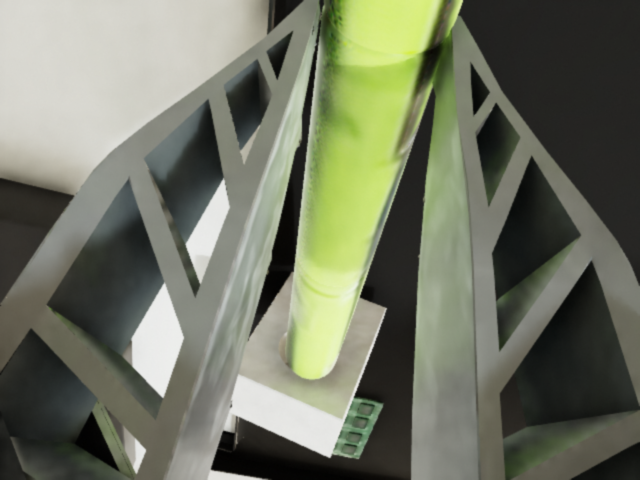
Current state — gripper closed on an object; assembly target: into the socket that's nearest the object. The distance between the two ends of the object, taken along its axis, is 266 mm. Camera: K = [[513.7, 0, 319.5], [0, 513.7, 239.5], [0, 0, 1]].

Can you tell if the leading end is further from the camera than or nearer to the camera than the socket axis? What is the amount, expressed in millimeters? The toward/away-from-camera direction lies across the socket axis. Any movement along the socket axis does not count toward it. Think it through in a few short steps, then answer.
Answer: Leading end at (311, 355), socket at (306, 349)
Gap along the axis ≈ 6.0 mm
Pushed straight in, it lands at (309, 364)
Its miss has a component of 14.2 px nearer to the camera
Scale that way ≈ 2.19 px/mm
Offset = 14.2 / 2.19 = 6.5 mm
Final answer: Nearer, 6.5 mm
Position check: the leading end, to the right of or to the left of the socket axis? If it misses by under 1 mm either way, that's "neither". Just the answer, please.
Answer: Right
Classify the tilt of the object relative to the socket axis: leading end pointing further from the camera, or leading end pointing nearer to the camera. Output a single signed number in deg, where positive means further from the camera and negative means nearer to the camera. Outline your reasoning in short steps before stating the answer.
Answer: If it were straight, the object would be seen about 36° from end-on
It's seen about 21° from end-on
Its tail end leans 36 - 21 = 15° nearer to the camera, so its leading end points further from the camera
Final answer: 15
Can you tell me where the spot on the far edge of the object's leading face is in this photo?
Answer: (316, 332)
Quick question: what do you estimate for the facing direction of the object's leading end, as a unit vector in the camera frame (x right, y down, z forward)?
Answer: [-0.10, 0.55, 0.83]
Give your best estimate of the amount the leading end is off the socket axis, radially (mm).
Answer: 6.9 mm
